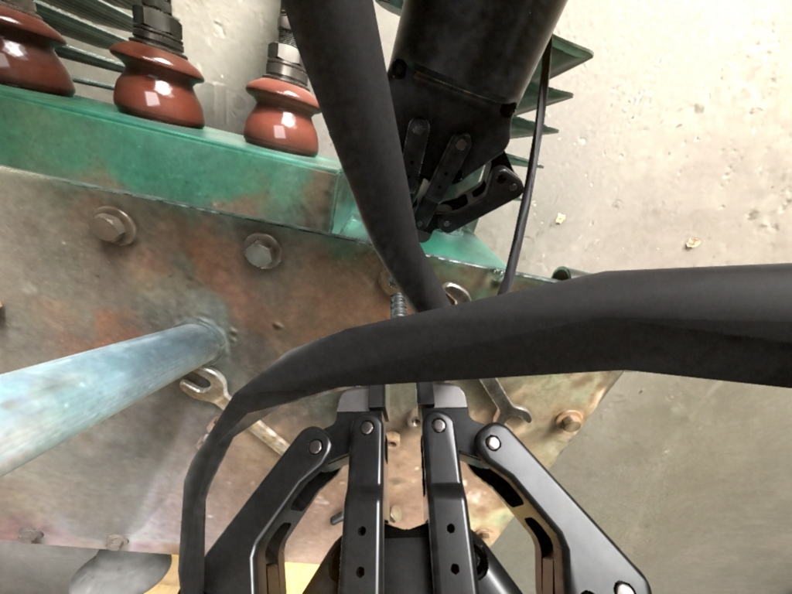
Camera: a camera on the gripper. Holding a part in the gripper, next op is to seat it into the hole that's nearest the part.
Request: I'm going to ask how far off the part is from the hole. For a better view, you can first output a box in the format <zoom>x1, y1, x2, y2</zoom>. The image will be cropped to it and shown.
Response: <zoom>360, 240, 460, 340</zoom>
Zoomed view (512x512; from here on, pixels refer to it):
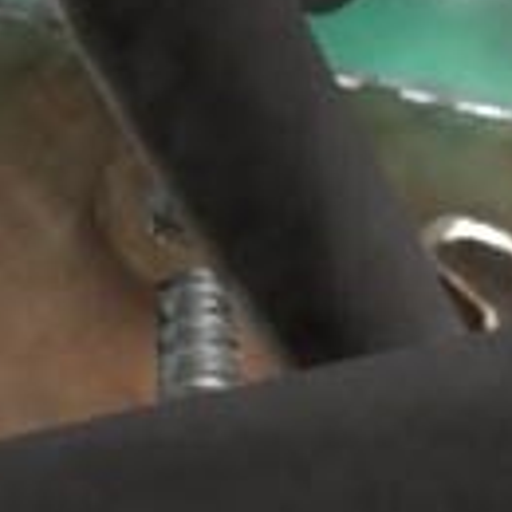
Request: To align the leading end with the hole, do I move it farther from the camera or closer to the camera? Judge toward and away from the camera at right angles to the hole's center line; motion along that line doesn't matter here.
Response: Farther
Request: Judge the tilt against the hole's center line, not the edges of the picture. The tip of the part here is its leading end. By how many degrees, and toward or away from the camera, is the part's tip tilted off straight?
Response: 3 degrees, toward the camera.
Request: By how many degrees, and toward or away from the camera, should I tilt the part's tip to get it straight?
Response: 3 degrees, away from the camera.
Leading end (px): (195, 298)
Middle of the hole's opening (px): (188, 212)
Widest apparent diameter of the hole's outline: 84 px
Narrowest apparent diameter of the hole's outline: 75 px
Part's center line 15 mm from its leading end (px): (198, 370)
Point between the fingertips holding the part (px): (205, 486)
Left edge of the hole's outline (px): (146, 214)
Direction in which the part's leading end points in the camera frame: [-0.02, -0.52, 0.86]
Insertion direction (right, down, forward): [-0.02, -0.48, 0.88]
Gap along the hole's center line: 26.8 mm
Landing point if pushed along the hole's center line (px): (190, 201)
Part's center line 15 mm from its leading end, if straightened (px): (198, 364)
